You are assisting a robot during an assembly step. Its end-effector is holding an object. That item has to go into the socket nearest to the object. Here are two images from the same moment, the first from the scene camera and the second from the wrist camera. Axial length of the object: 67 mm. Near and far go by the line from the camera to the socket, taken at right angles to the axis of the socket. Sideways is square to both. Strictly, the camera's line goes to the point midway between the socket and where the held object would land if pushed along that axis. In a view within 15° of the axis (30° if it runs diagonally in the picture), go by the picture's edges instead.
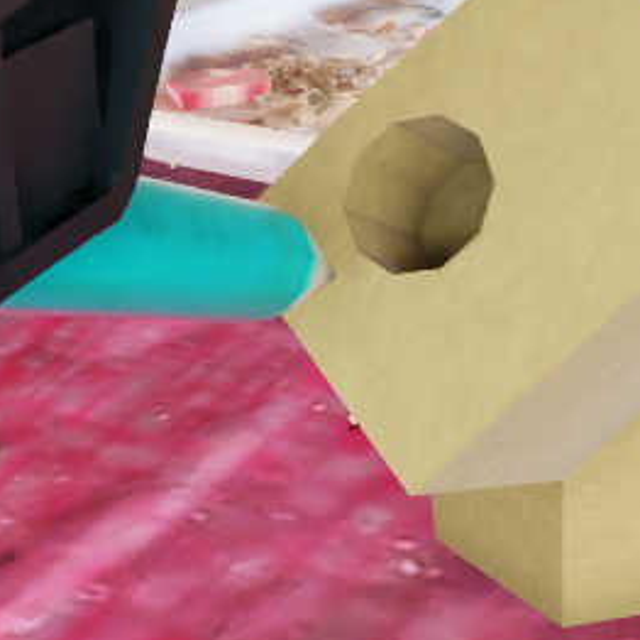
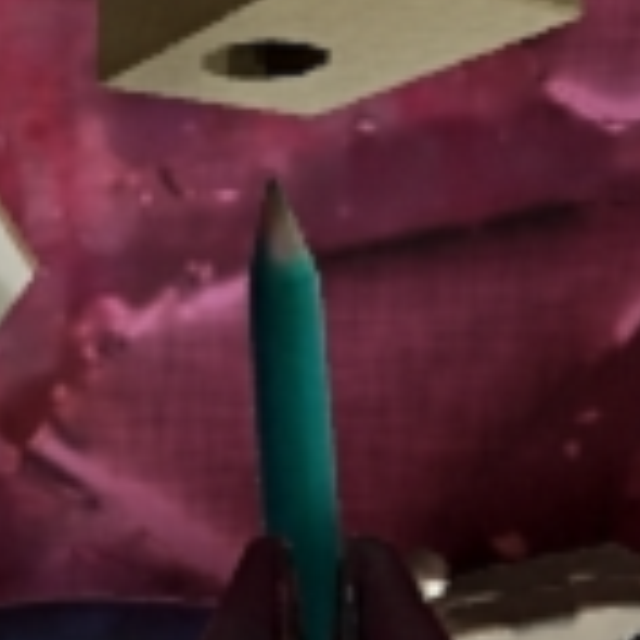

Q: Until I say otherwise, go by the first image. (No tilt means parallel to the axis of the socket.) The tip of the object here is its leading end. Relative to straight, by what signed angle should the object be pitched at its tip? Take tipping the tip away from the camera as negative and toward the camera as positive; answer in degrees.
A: +2°
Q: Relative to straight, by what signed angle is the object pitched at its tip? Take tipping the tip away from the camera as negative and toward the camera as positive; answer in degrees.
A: -2°
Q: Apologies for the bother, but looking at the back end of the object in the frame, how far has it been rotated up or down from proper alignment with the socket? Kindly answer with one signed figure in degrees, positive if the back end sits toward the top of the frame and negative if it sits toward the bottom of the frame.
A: -3°
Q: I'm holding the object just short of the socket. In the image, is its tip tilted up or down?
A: Up
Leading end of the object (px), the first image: (330, 275)
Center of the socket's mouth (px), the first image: (416, 193)
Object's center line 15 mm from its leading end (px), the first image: (201, 257)
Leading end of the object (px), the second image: (272, 179)
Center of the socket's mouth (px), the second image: (265, 61)
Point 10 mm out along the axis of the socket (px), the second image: (269, 168)
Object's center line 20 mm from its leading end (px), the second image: (287, 401)
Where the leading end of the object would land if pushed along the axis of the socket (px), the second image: (268, 83)
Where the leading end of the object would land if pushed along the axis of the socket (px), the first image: (393, 292)
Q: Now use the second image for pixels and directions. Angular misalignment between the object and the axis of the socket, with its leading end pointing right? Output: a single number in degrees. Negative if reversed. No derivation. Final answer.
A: -1
